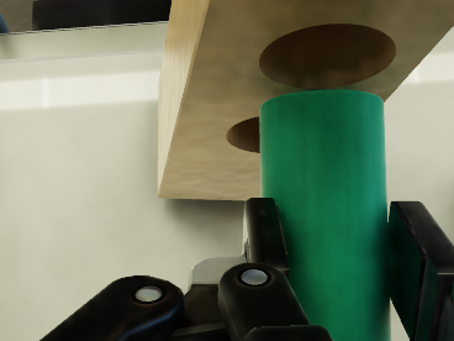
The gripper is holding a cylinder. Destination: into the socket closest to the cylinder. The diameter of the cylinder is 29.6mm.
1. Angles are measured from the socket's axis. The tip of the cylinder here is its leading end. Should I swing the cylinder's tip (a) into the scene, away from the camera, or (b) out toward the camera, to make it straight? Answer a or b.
a

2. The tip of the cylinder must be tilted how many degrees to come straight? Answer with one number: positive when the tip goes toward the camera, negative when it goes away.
-10°

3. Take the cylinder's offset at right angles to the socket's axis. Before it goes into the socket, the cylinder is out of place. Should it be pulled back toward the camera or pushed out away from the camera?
Pulled back

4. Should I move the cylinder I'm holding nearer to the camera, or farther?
I should move it nearer.

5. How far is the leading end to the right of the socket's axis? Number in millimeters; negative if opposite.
-2.0

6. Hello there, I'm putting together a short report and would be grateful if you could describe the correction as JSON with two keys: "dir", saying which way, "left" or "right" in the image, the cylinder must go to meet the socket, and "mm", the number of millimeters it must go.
{"dir": "right", "mm": 2.0}

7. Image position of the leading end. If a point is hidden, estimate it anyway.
[320, 104]

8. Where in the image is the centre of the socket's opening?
[326, 59]

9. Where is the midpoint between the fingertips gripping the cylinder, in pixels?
[324, 238]

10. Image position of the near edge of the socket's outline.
[324, 24]

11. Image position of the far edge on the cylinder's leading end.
[322, 117]

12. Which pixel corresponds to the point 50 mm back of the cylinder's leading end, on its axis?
[325, 312]

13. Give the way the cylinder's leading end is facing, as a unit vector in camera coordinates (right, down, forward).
[-0.01, -1.00, 0.09]

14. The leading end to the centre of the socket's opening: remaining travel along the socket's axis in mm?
5.9 mm

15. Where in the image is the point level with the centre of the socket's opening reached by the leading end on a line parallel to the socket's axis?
[319, 82]

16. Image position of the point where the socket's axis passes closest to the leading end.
[327, 82]
